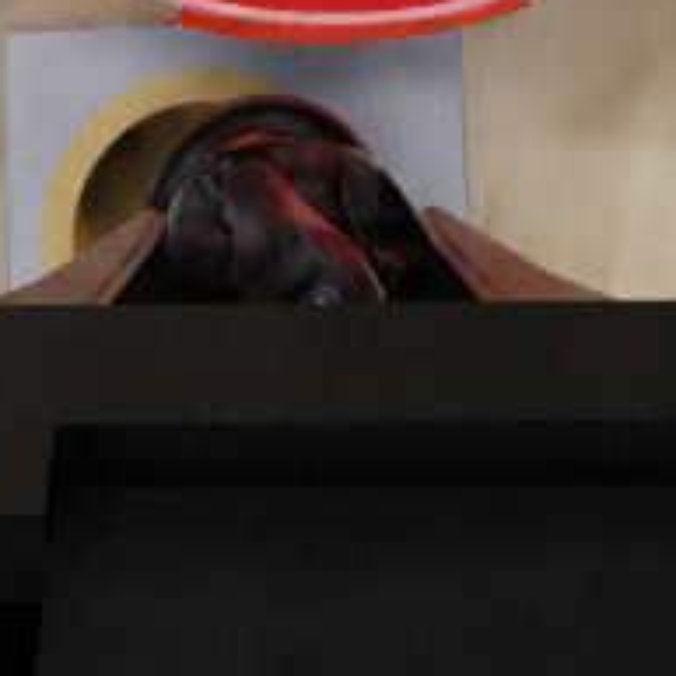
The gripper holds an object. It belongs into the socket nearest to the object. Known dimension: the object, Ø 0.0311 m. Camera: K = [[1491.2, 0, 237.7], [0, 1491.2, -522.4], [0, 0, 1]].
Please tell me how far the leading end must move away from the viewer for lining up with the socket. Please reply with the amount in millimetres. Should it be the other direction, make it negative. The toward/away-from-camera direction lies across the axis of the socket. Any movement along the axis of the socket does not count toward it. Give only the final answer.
0.2
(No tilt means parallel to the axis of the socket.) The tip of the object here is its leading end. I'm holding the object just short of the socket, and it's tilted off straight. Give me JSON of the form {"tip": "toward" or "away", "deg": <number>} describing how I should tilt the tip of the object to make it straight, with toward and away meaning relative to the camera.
{"tip": "toward", "deg": 13}
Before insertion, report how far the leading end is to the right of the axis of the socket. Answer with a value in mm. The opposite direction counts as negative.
8.2
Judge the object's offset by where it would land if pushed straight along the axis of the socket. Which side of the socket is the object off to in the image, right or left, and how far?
Right, 8.2 mm
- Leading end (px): x=268, y=231
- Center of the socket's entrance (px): x=201, y=237
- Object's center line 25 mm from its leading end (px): x=277, y=254
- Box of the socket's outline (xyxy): [71, 101, 329, 377]
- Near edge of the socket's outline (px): x=178, y=104
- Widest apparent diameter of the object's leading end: 285 px
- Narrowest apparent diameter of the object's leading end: 254 px
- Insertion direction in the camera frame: [-0.06, 0.16, 0.99]
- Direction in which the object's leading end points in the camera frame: [-0.02, 0.37, 0.93]
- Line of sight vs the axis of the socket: 18°
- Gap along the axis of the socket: 3.6 mm
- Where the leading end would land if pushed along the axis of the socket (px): x=265, y=221
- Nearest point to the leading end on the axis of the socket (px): x=202, y=247
